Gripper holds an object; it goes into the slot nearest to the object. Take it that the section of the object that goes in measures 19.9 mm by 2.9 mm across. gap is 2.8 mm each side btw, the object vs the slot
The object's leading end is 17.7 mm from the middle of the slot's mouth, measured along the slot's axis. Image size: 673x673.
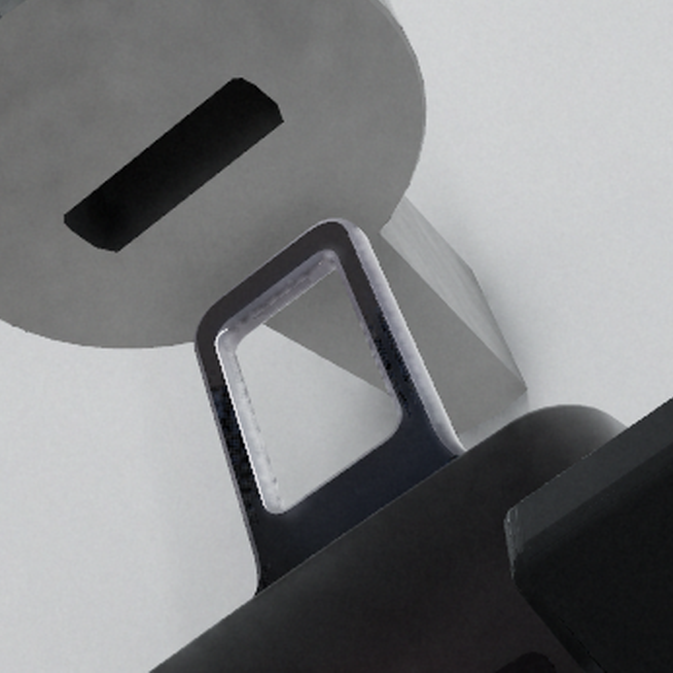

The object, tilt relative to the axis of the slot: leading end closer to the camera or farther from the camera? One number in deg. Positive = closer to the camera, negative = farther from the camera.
-5
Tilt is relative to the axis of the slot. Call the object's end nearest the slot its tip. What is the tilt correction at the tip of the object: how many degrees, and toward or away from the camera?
5° toward the camera
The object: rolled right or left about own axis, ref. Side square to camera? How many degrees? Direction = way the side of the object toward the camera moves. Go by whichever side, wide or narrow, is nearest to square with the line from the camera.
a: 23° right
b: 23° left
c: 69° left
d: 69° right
b
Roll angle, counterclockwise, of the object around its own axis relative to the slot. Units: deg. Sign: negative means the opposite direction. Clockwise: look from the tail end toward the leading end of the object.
-2
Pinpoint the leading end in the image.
[269, 269]
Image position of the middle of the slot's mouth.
[172, 169]
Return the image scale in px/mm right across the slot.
9.6
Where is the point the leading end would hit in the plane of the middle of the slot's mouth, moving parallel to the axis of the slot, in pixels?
[230, 152]
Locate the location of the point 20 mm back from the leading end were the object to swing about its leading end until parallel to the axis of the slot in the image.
[323, 425]
